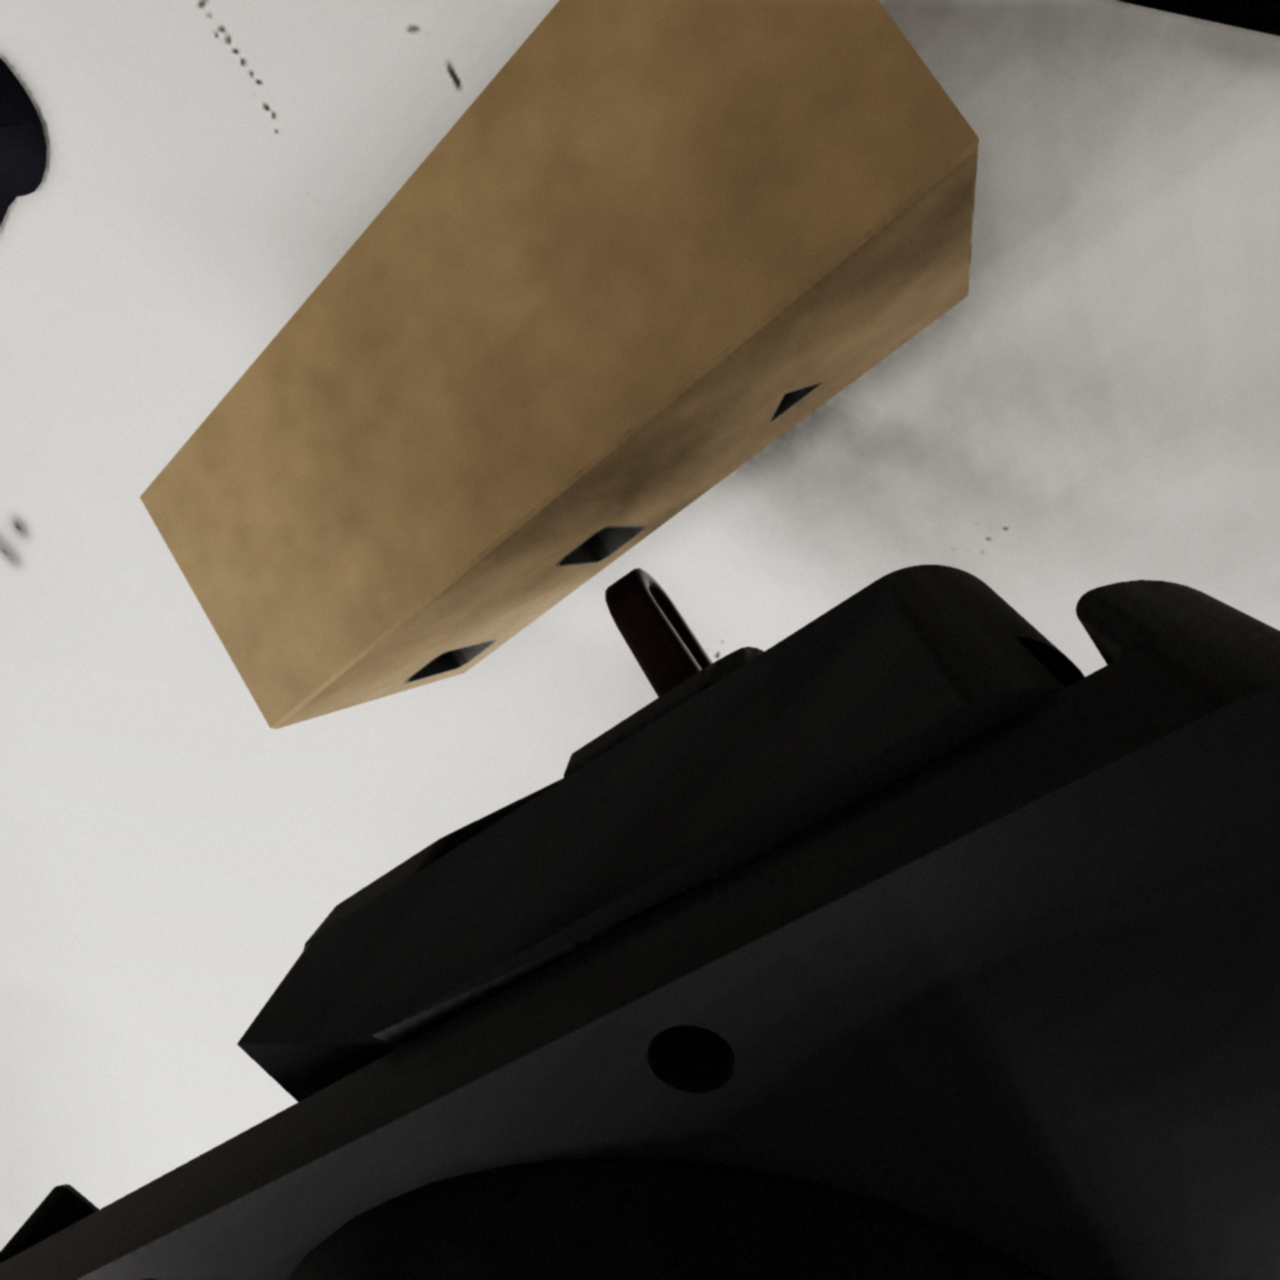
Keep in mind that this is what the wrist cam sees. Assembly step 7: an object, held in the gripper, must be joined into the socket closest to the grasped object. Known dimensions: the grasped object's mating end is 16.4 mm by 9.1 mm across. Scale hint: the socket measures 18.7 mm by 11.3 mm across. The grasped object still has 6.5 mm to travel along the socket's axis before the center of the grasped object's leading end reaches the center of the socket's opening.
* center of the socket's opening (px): (602, 545)
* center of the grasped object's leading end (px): (622, 577)
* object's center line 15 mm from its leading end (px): (666, 646)
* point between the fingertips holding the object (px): (731, 734)
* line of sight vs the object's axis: 79°
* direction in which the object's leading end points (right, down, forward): [-0.52, -0.84, 0.11]
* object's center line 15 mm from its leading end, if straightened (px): (666, 646)
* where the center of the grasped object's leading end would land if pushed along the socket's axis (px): (604, 547)
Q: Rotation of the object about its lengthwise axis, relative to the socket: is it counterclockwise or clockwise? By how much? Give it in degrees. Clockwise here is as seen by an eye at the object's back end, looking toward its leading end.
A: clockwise, 8°
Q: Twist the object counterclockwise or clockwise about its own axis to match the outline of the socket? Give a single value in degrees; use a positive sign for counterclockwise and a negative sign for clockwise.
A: 8
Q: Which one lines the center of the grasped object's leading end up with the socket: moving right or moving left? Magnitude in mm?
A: left, 0.2 mm
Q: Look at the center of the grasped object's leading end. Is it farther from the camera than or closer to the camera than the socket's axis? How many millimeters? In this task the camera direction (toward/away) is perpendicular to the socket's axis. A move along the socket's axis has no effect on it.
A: farther, 2.0 mm
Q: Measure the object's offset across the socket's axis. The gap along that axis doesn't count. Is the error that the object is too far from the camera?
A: Yes
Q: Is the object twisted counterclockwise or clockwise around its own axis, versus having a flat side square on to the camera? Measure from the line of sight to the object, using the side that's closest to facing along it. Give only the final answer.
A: counterclockwise
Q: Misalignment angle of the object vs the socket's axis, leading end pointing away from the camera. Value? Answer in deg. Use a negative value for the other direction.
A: 1
